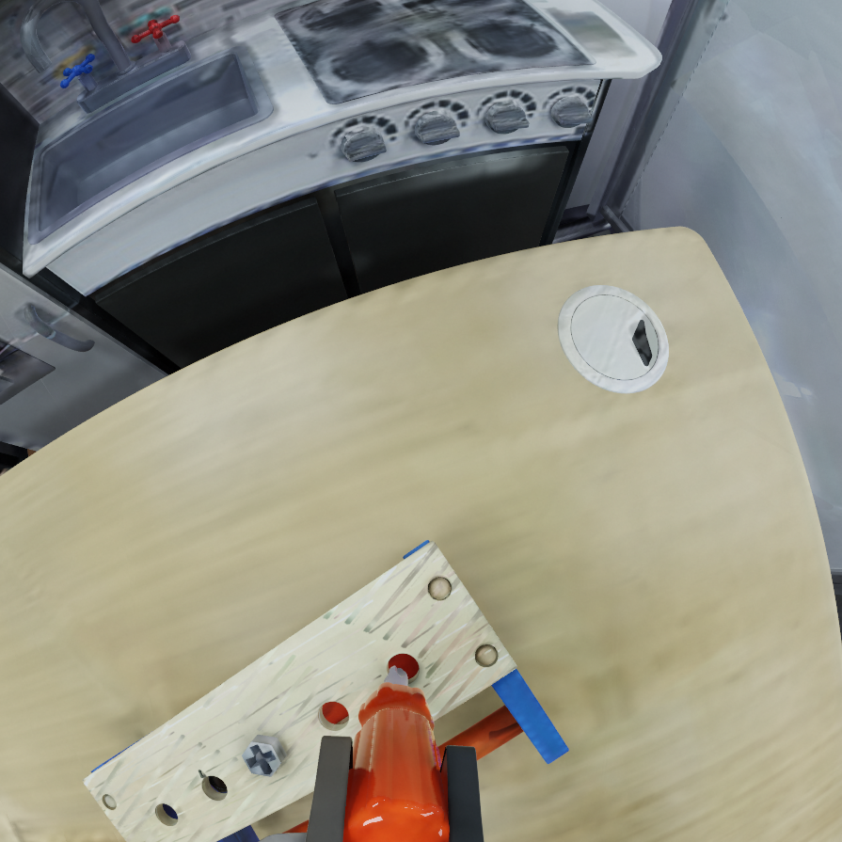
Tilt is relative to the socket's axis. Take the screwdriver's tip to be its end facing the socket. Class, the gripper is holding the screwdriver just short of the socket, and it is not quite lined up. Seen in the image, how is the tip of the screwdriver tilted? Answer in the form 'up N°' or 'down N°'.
up 3°
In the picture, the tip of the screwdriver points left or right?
left
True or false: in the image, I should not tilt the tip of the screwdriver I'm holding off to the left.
True
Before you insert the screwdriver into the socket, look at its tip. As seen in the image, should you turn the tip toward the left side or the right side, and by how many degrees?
The right side, 4 degrees
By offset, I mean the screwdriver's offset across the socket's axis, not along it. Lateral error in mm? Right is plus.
-3 mm
